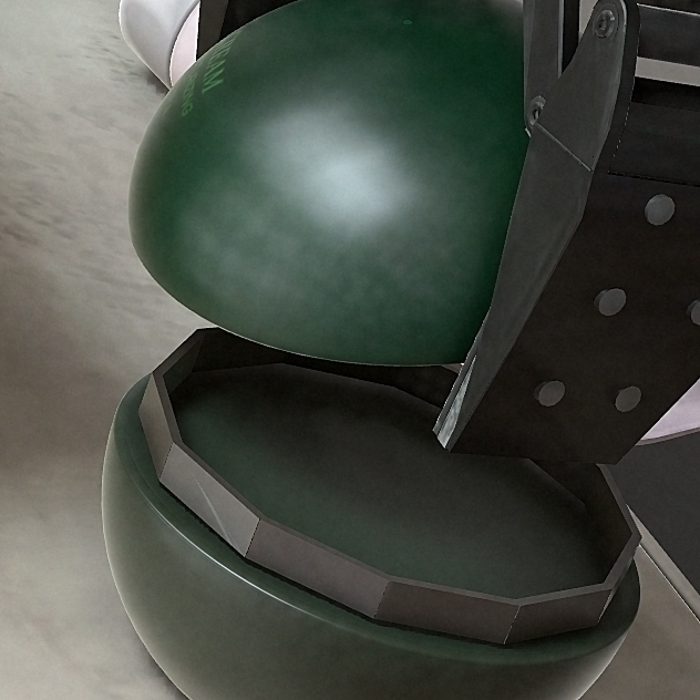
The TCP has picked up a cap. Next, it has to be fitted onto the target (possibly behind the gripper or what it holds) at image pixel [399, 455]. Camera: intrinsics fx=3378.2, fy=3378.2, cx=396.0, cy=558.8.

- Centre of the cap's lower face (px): (407, 213)
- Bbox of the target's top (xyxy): [152, 321, 639, 603]
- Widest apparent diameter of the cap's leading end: 557 px
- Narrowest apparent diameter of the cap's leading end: 296 px
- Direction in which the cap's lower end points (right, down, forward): [0.00, 0.79, 0.61]
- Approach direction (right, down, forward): [-0.34, 0.82, 0.46]
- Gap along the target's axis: 25.8 mm
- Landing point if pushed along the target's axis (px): (345, 374)

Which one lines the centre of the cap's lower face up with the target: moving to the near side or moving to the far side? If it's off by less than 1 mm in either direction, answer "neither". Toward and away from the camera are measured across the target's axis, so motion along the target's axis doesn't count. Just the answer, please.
Near side

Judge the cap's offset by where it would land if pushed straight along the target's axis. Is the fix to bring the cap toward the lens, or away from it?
Toward the lens, 17.8 mm.

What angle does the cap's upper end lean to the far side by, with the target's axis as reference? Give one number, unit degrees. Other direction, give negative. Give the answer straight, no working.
-12.1

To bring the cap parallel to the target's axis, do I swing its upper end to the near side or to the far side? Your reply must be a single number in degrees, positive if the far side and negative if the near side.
12.1
